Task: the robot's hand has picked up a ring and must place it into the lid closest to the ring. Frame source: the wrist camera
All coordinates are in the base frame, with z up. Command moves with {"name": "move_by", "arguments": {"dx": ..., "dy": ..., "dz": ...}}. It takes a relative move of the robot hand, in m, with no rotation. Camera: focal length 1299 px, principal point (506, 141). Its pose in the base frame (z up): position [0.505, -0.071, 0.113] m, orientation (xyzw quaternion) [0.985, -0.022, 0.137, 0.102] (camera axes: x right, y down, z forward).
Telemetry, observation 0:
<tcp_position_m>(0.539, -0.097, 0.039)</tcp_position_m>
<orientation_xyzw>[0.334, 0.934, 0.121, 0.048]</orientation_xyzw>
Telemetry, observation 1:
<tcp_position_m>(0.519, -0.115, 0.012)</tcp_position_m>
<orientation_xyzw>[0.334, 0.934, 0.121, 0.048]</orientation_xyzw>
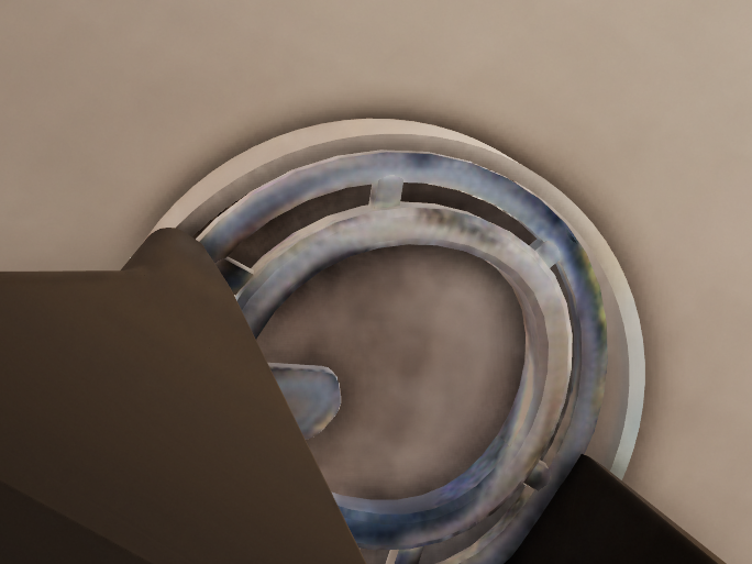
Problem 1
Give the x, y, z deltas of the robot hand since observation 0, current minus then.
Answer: (-0.020, -0.018, -0.027)
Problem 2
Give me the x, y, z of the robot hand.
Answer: (0.519, -0.115, 0.012)
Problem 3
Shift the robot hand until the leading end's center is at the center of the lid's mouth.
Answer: {"name": "move_by", "arguments": {"dx": 0.001, "dy": -0.004, "dz": -0.004}}
